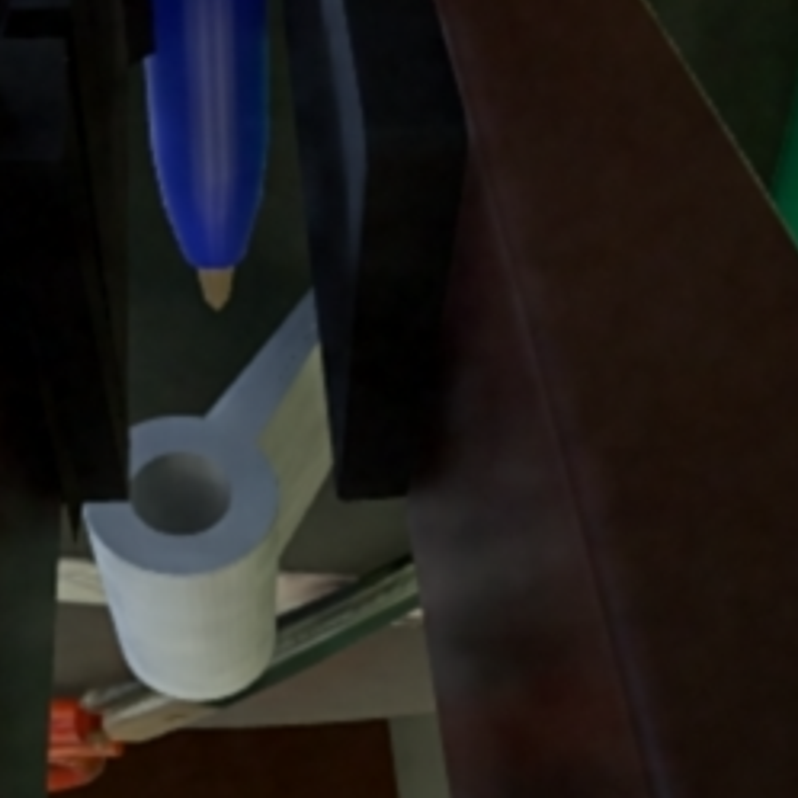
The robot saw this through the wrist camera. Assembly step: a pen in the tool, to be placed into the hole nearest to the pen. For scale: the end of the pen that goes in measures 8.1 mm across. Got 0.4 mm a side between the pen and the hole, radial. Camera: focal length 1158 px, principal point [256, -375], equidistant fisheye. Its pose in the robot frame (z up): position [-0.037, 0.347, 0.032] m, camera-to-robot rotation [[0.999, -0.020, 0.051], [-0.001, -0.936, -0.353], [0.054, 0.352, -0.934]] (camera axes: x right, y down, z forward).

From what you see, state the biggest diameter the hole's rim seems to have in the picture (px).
103 px
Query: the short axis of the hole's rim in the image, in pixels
83 px
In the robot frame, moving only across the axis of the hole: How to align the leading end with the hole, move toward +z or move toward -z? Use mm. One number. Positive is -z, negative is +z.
-8.6
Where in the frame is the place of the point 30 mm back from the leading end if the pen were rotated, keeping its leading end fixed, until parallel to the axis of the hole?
[207, 45]
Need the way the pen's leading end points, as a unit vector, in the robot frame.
[0.01, -1.00, 0.06]
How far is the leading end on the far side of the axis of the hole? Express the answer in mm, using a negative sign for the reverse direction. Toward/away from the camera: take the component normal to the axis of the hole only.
8.4
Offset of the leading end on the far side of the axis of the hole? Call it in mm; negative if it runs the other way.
8.4
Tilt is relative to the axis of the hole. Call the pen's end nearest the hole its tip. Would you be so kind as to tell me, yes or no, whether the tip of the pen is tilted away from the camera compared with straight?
No
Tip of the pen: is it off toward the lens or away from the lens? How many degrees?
Toward the lens, 3°
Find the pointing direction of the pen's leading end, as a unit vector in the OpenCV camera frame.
[0.01, 0.96, 0.30]
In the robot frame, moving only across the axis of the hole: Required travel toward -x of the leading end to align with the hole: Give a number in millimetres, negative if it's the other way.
3.9
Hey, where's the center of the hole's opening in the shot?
[180, 493]
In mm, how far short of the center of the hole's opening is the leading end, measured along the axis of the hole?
17.4 mm
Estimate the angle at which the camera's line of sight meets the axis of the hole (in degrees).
27°
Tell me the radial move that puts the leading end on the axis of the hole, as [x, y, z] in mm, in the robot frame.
[-3.9, 0.0, 8.6]
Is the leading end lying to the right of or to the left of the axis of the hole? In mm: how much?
Right, 4.2 mm
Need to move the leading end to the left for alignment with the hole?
Yes
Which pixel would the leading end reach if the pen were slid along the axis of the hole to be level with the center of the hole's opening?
[222, 413]
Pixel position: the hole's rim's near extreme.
[183, 536]
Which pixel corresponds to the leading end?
[217, 310]
